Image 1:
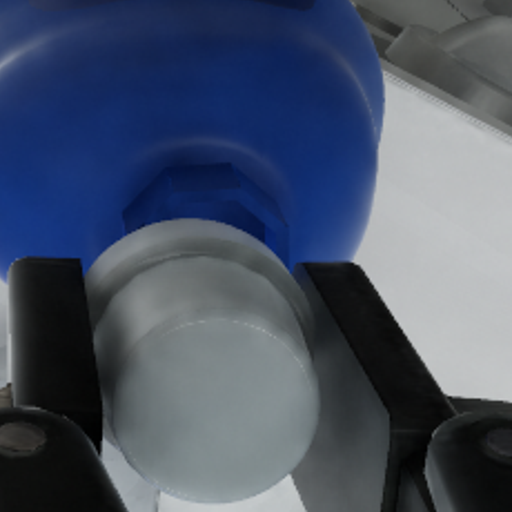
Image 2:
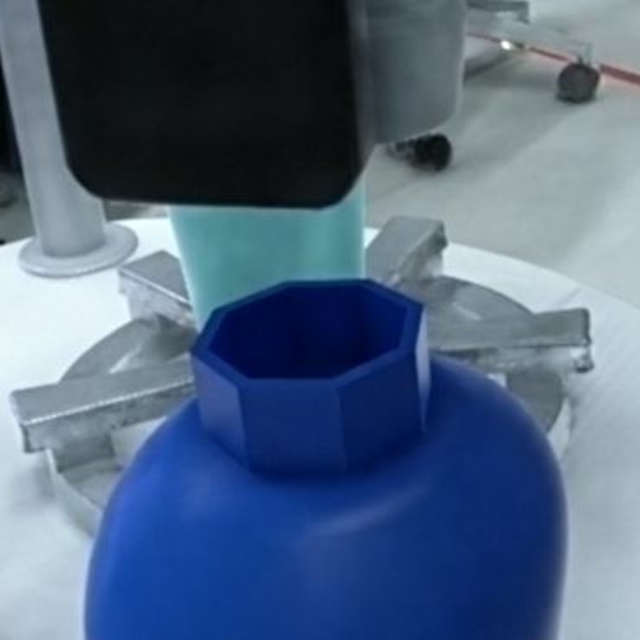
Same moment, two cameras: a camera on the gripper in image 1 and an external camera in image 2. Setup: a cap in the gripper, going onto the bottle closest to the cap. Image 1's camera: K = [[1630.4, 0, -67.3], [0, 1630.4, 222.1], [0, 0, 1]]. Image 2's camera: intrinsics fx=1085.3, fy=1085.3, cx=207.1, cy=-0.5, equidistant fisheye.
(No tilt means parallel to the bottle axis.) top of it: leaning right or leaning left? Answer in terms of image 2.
right
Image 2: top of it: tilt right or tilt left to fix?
left
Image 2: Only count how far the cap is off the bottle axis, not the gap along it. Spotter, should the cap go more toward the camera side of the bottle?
Yes
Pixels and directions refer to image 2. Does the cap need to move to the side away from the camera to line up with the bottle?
No
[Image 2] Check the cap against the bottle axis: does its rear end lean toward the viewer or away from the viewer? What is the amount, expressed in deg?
toward, 2°
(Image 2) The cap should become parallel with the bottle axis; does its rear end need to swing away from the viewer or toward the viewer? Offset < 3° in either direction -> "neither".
neither
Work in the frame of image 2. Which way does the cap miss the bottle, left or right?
right
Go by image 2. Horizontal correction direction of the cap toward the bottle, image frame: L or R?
L
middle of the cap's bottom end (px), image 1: (184, 332)
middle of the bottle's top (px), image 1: (209, 264)
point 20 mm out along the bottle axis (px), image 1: (237, 343)
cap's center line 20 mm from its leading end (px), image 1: (209, 396)
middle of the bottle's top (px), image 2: (308, 328)
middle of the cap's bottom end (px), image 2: (305, 96)
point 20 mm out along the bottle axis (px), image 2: (279, 99)
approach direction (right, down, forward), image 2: [0.14, 0.97, 0.19]
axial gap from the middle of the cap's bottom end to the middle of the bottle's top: 18 mm
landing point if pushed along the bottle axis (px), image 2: (329, 298)
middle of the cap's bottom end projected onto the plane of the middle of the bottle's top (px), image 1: (163, 260)
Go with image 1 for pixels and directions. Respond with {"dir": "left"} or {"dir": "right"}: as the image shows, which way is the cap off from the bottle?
{"dir": "left"}
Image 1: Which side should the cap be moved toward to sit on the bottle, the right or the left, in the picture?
right
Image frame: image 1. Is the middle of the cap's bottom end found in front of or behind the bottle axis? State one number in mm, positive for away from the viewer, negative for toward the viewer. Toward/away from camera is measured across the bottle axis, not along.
-2
